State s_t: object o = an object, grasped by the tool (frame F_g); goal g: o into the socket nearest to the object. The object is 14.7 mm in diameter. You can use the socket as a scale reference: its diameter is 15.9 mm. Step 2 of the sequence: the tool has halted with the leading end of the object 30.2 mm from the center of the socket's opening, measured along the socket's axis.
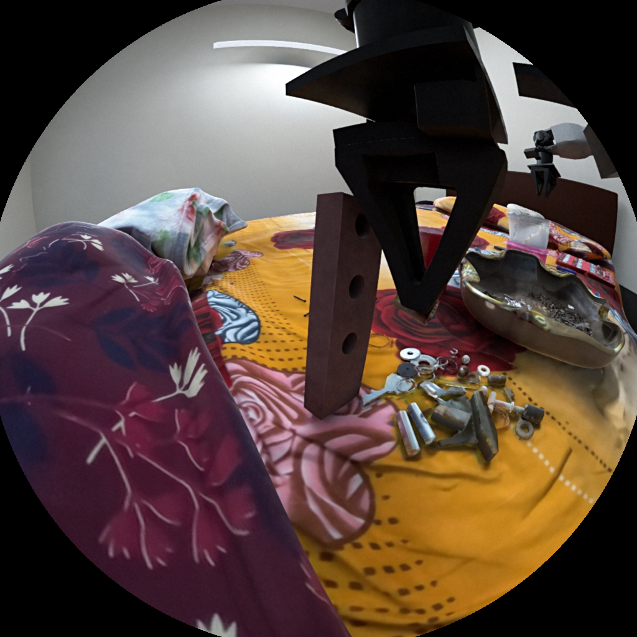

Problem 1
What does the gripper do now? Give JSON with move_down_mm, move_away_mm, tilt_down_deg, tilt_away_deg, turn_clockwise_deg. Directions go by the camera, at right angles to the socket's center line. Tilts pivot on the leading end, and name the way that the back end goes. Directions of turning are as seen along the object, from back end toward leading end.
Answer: {"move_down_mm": 2.6, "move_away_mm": 0.7, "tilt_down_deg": -14, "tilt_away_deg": -7, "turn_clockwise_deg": 0}
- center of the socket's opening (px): (357, 287)
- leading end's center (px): (401, 294)
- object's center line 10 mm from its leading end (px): (416, 303)
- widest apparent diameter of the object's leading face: 27 px
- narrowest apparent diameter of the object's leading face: 8 px
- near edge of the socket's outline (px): (349, 285)
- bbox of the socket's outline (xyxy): [348, 274, 364, 299]
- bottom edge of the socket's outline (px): (353, 299)
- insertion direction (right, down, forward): [-0.69, -0.29, 0.66]
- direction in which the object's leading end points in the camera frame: [-0.69, -0.52, 0.51]
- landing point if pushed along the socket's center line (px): (357, 283)
